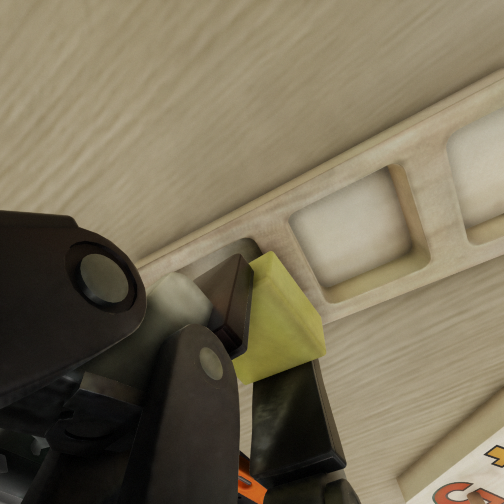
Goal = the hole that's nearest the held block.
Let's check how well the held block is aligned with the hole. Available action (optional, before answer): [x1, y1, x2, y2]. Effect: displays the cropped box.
[110, 120, 420, 430]
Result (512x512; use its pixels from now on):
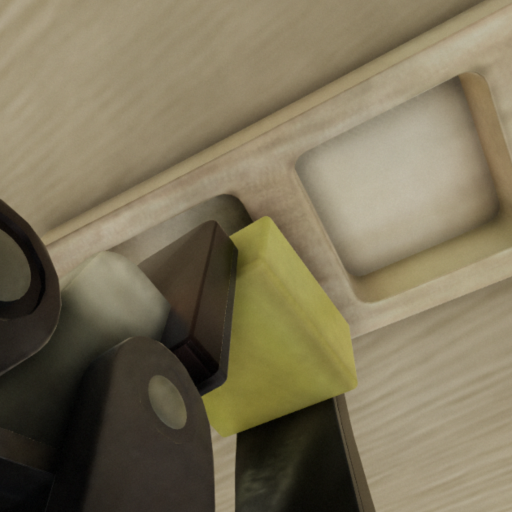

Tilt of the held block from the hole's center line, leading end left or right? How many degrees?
5° right

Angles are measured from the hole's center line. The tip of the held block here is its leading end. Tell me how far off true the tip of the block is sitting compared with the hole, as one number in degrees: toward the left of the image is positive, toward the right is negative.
-5°

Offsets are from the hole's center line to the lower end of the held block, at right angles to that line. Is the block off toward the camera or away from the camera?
toward the camera

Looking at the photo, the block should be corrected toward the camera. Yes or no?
No

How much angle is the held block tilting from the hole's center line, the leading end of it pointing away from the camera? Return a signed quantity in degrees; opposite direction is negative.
-3

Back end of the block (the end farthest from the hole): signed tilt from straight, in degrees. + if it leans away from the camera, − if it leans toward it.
3°

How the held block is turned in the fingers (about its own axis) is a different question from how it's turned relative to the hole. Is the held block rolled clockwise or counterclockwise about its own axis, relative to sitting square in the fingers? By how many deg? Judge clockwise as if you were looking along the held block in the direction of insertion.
1° counterclockwise

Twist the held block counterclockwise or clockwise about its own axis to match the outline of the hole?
clockwise

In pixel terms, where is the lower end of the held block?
(249, 302)

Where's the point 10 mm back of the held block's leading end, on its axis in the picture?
(244, 334)

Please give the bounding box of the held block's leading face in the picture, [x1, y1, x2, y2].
[149, 211, 350, 375]

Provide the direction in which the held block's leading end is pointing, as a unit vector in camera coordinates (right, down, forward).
[0.13, -0.44, 0.89]

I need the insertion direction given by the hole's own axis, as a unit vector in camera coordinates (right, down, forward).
[0.03, -0.40, 0.92]

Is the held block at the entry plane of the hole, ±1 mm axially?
no

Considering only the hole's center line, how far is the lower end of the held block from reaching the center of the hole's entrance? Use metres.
0.006 m

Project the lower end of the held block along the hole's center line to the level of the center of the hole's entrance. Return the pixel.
(249, 287)

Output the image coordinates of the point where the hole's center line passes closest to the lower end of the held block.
(198, 312)

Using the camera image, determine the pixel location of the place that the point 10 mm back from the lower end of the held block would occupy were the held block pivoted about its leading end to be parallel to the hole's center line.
(249, 332)
